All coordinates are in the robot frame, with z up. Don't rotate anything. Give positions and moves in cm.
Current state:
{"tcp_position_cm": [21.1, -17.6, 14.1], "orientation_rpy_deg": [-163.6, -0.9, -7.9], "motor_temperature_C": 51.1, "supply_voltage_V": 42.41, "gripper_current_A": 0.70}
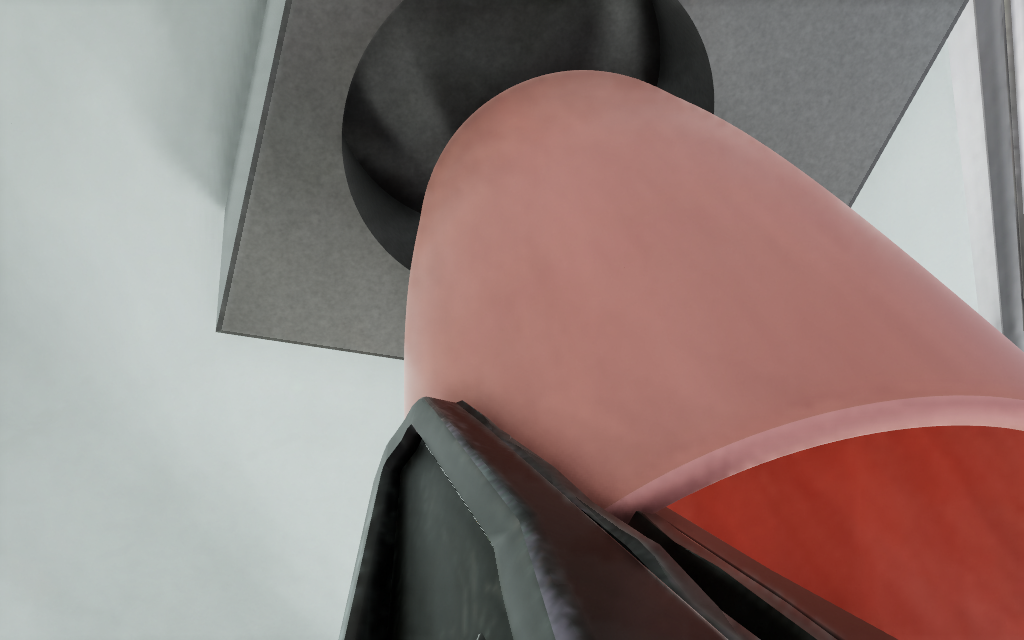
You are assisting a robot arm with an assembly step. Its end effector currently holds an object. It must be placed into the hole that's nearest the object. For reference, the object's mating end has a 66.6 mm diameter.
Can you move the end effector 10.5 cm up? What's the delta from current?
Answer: [0.0, 0.0, 10.5]
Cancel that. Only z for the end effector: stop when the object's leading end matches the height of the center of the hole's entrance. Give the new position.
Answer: [21.1, -17.6, 13.3]
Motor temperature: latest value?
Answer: 51.1 C
